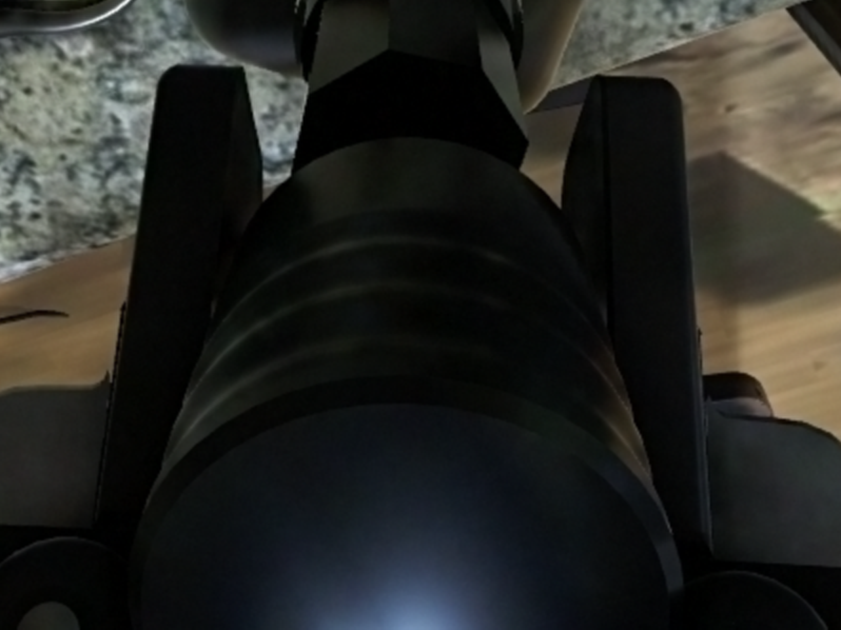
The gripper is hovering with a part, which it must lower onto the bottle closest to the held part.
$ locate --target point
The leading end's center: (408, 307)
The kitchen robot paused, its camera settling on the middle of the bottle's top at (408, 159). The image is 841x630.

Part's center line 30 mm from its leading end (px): (405, 556)
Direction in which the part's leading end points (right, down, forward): [0.04, -0.37, 0.93]
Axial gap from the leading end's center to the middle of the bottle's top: 26.1 mm
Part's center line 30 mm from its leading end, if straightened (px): (409, 607)
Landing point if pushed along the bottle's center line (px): (408, 157)
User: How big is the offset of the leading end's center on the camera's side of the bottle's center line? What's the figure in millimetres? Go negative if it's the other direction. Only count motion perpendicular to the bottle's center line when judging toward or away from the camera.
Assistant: +0.2
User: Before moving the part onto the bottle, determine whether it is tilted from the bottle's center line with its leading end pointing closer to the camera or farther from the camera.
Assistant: Farther
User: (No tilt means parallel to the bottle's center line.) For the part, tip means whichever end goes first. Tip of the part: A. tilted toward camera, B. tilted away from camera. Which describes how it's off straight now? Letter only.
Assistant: B
